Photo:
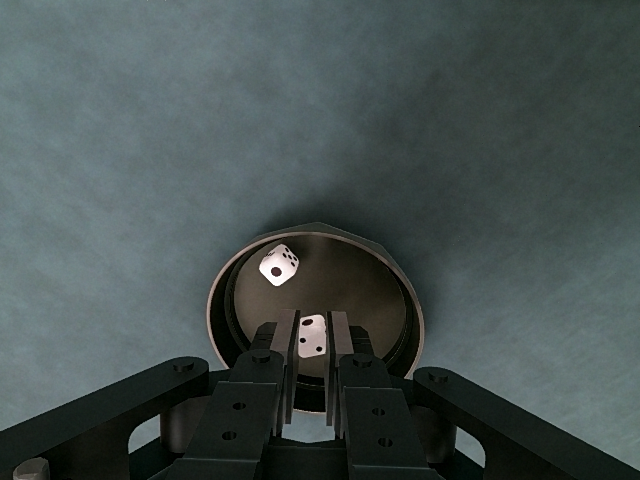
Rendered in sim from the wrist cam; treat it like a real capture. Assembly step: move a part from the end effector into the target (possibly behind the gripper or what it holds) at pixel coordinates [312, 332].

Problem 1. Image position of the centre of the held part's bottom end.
(311, 327)

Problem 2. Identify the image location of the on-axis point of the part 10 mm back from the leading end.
(311, 343)

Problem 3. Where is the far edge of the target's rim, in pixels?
(293, 409)

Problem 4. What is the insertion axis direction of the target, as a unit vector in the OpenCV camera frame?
[0.13, -0.41, 0.91]

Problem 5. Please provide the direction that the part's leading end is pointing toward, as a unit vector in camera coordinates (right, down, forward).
[0.00, -0.35, 0.94]

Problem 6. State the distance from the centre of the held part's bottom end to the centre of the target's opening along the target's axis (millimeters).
5.0 mm

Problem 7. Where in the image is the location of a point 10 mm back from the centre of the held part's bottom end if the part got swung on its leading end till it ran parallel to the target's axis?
(307, 344)

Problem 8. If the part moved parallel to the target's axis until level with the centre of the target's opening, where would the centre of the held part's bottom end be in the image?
(313, 319)

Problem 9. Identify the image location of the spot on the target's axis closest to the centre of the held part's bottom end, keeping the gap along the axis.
(310, 340)

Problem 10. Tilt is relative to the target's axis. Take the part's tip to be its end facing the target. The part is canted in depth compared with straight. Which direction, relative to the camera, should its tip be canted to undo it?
Toward the camera

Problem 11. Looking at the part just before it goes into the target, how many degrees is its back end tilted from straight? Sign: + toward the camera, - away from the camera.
+5°

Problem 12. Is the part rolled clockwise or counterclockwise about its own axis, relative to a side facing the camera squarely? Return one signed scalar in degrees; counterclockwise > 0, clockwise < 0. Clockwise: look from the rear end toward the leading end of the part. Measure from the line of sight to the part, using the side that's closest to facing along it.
15

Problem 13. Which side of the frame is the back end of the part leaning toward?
Right

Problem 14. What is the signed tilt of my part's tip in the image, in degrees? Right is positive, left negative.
-6°

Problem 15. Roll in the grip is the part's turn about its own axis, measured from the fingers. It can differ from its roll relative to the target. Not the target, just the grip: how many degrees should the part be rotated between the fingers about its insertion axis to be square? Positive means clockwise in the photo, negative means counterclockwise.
16°

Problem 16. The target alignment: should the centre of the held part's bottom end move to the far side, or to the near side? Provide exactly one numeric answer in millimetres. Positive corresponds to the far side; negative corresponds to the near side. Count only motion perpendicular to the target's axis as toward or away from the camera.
5.8

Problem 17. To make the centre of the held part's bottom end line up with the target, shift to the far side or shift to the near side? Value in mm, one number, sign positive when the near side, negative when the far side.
-5.8
